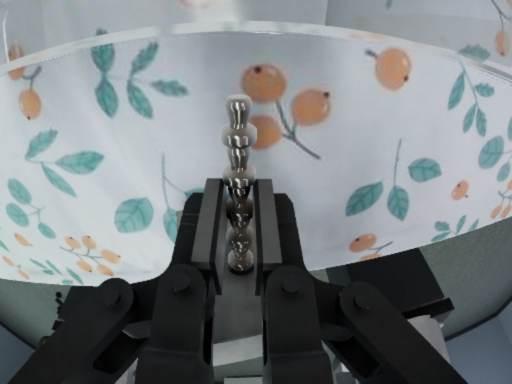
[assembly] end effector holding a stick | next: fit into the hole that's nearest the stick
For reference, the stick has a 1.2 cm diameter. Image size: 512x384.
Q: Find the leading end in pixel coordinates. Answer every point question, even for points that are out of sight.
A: (240, 262)
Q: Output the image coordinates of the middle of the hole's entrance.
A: (241, 264)
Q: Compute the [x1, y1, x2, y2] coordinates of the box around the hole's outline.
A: [226, 253, 255, 275]
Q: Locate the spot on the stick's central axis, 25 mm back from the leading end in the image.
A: (239, 225)
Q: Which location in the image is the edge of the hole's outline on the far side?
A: (240, 253)
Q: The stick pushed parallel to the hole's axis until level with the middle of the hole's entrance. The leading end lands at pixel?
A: (241, 266)
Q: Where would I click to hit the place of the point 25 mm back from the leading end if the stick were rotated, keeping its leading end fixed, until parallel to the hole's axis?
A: (239, 225)
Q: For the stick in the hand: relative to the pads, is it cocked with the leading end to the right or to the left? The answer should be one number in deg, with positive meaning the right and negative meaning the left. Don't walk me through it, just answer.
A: 0
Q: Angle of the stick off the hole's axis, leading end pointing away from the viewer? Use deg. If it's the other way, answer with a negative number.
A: 1
